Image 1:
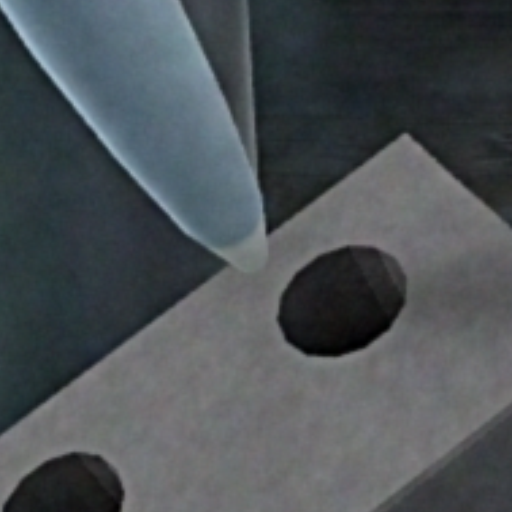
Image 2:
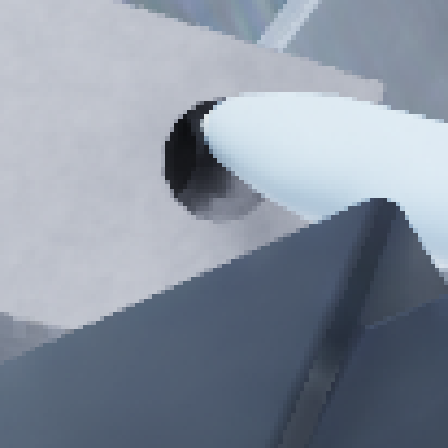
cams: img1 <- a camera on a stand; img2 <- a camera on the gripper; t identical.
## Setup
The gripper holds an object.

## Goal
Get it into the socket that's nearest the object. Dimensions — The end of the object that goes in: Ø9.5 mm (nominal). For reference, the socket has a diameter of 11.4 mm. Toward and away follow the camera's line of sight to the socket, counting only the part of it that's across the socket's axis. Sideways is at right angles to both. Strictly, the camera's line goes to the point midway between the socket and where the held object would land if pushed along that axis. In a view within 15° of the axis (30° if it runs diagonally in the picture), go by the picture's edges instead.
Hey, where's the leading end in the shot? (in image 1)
[252, 259]
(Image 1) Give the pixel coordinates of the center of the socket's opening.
[341, 300]
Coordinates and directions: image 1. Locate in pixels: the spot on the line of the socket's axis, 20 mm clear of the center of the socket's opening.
[250, 141]
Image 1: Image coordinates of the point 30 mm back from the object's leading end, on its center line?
[97, 7]
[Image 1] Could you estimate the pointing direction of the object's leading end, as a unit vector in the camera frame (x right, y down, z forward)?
[0.35, 0.58, 0.74]
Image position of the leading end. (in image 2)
[215, 124]
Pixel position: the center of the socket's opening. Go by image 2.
[220, 160]
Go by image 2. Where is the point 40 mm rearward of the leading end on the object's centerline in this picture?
[384, 175]
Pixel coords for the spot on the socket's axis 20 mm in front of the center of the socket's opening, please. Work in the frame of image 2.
[303, 170]
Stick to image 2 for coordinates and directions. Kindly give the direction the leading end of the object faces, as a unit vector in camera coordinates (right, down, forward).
[-0.43, -0.17, 0.89]
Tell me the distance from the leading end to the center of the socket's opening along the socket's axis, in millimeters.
7 mm
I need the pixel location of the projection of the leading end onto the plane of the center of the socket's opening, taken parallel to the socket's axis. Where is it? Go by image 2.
[186, 122]
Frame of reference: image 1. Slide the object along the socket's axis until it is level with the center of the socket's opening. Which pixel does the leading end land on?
[286, 313]
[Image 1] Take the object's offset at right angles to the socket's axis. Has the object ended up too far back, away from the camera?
Yes
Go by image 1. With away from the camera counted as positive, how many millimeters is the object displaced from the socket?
2 mm
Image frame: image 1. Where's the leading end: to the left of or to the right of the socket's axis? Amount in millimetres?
left, 4 mm
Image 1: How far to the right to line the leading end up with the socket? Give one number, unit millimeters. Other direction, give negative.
4
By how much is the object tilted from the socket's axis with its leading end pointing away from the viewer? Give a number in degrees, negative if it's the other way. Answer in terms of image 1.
4.0
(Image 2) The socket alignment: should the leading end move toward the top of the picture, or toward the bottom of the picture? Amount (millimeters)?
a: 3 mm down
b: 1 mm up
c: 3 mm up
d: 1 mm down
a
